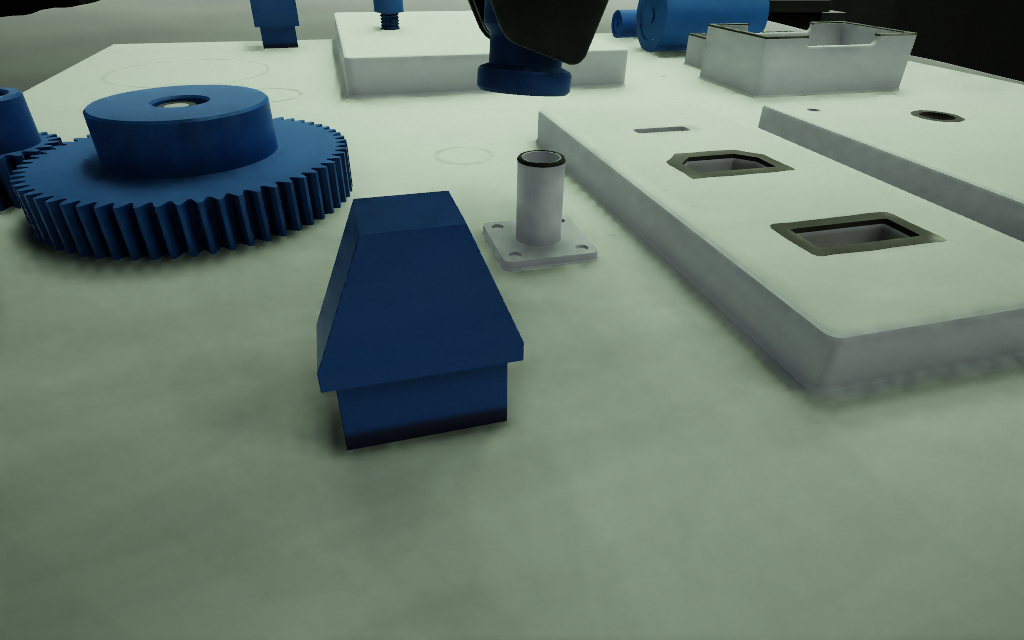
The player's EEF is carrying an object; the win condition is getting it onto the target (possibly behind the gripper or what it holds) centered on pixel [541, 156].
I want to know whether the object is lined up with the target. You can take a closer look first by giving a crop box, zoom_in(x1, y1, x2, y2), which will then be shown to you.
zoom_in(440, 50, 610, 220)
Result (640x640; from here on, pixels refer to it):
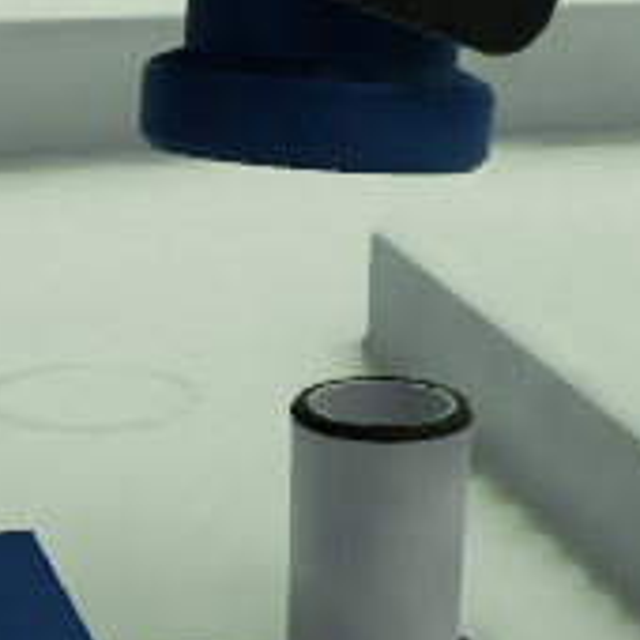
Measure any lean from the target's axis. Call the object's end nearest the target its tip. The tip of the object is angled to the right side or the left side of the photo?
It is angled to the left side.
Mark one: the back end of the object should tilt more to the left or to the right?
left
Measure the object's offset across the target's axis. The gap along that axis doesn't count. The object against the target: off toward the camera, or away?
toward the camera
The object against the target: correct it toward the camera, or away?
away
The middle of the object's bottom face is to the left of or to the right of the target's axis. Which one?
Left
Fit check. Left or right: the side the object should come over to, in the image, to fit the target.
Right
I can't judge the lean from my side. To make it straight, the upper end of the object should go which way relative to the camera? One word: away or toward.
toward
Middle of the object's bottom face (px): [313, 156]
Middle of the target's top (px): [382, 401]
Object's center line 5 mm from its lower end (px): [323, 26]
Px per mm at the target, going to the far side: 6.7
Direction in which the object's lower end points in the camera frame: [-0.07, 0.90, 0.43]
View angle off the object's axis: 86°
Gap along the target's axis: 11.2 mm
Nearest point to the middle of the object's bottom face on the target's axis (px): [392, 143]
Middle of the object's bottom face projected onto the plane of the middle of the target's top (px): [307, 419]
